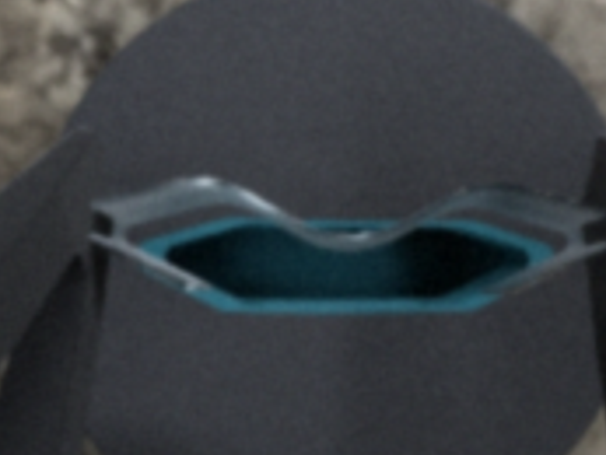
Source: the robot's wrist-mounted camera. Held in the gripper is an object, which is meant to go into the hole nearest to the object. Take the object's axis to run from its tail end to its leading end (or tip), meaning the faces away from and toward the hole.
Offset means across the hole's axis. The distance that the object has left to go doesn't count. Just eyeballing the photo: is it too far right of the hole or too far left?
It's too far left.

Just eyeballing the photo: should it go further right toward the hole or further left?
It should go further right.

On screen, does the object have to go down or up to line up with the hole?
Down

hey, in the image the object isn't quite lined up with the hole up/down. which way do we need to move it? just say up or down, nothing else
down

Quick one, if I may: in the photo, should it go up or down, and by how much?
Down, 4.5 mm

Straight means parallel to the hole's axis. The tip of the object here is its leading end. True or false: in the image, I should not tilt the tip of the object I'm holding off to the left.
False

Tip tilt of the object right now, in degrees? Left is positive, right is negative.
-9.2°

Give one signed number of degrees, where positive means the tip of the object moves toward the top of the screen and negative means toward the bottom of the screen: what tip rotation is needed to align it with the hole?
5.3

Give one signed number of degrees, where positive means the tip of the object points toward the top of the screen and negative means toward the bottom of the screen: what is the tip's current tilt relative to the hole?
-5.3
